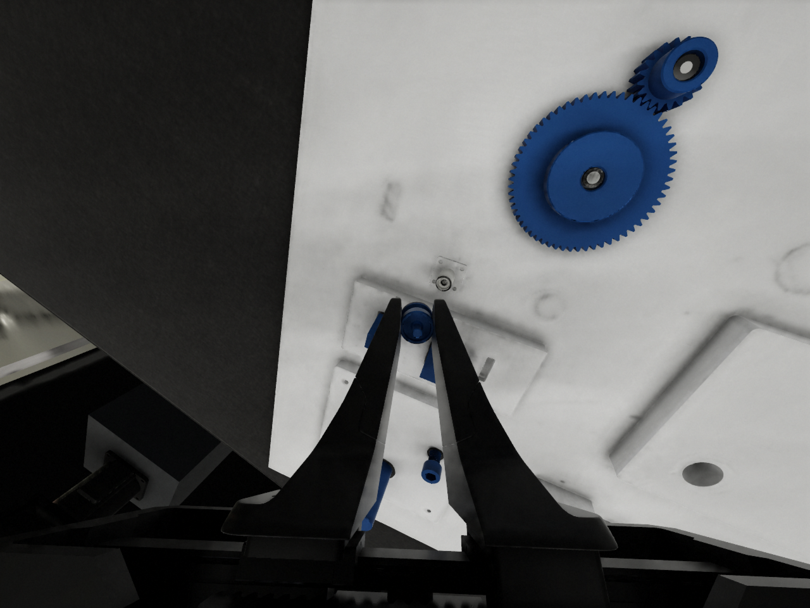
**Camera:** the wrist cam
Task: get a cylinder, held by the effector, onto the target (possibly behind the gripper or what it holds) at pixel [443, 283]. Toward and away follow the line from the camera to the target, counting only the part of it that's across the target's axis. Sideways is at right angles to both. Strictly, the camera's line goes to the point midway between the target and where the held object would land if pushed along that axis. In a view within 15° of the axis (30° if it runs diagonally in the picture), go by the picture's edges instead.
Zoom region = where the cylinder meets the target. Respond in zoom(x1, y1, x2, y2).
zoom(350, 250, 470, 370)
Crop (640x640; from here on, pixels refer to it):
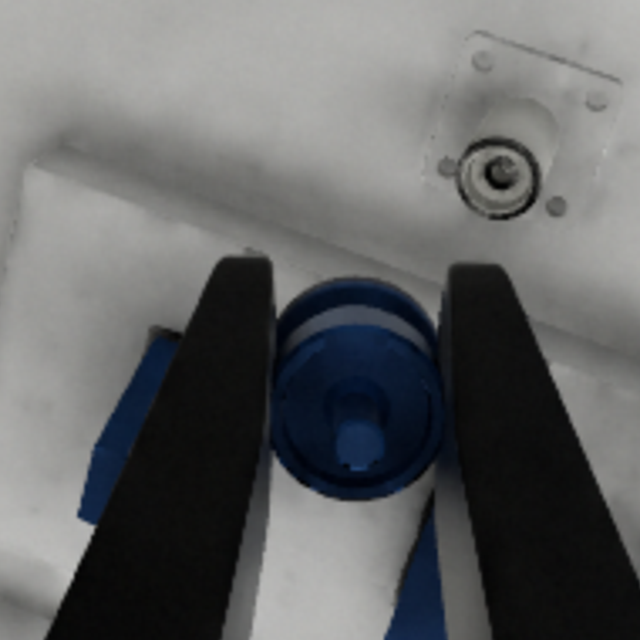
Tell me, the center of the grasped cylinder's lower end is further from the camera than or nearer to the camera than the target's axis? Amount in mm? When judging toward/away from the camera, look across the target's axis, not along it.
further, 7.5 mm
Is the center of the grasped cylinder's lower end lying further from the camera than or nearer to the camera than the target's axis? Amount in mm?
further, 7.5 mm
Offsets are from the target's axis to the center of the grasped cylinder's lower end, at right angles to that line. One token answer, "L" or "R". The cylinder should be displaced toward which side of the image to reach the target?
R
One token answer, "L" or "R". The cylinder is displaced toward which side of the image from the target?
L
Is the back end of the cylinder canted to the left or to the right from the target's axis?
right
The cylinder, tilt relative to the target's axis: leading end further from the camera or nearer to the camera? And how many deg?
further, 15 deg
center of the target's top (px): (497, 180)
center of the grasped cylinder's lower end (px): (354, 362)
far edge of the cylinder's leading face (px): (316, 440)
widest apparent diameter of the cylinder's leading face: 179 px
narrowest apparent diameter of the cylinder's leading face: 172 px
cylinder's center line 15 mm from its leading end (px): (356, 416)
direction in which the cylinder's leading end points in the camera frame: [0.03, -0.21, 0.98]
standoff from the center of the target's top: 32.6 mm
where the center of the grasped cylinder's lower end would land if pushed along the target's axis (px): (431, 226)
